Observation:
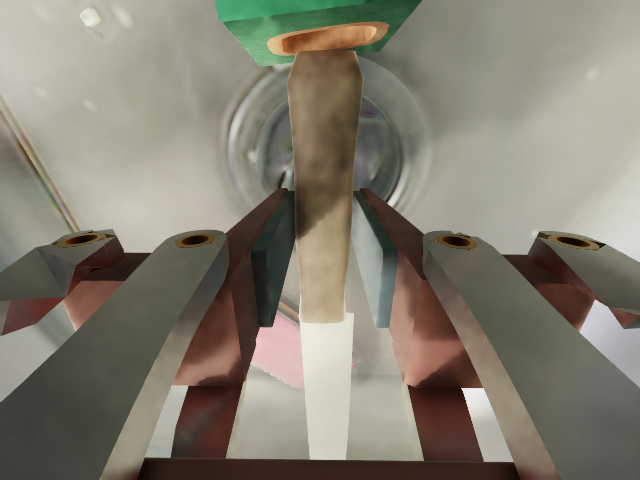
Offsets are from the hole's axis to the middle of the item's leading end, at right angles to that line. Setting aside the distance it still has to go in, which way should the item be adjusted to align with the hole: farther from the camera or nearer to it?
Nearer

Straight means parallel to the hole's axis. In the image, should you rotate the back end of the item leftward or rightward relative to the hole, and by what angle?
Rightward, 7°

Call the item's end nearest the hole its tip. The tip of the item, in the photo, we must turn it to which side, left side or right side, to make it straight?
left

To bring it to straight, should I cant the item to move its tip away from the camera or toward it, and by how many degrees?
Tip away from the camera, 2°

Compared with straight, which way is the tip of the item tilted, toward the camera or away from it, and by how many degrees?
Toward the camera, 2°
